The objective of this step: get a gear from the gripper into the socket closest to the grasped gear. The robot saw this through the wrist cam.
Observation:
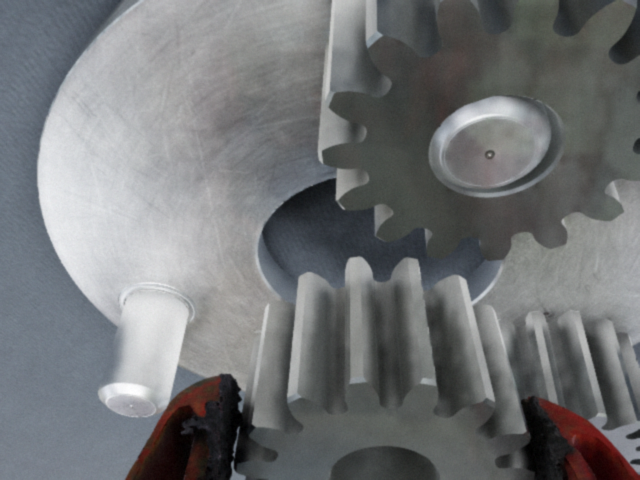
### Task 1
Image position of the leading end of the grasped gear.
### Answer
(376, 351)
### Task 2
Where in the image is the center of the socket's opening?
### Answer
(378, 262)
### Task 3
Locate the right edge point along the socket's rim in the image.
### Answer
(503, 261)
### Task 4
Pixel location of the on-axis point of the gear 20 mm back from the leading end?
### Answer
(381, 449)
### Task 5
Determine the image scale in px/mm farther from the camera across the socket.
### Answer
3.0
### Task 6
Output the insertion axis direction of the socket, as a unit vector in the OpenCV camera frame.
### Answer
[0.05, -0.75, 0.66]
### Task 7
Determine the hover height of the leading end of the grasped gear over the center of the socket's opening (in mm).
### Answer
25.8 mm
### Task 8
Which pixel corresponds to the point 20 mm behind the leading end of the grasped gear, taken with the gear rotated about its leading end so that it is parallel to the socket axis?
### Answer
(378, 465)
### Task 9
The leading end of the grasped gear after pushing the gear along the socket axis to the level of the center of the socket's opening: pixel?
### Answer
(375, 239)
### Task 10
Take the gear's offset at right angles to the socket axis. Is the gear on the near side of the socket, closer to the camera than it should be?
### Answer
Yes
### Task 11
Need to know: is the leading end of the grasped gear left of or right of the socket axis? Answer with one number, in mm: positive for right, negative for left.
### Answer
-0.6
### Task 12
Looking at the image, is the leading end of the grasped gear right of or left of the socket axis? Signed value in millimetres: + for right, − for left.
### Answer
-0.6
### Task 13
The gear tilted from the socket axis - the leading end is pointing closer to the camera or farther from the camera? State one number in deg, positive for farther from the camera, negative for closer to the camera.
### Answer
+13
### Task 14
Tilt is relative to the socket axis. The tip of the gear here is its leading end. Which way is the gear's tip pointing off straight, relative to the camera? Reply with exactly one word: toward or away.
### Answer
away
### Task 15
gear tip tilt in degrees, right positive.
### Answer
-2
